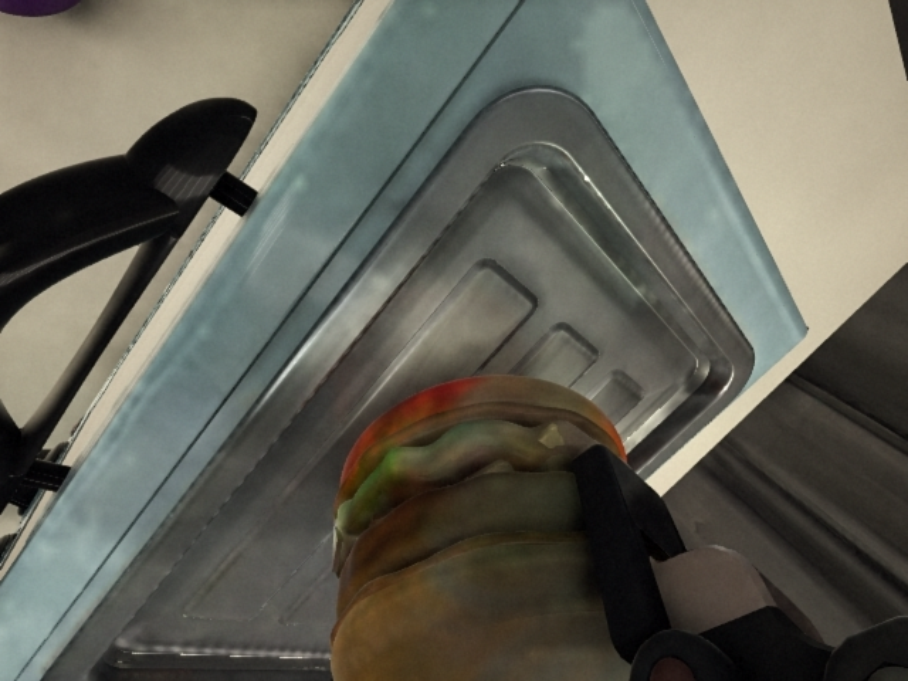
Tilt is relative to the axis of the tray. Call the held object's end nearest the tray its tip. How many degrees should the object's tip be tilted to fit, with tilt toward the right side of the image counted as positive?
-12.6°

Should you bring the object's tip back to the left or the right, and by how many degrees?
The left, 12.6°

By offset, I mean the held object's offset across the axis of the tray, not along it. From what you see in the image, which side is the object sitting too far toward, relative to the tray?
The right

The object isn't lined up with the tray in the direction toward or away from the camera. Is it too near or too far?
Too near
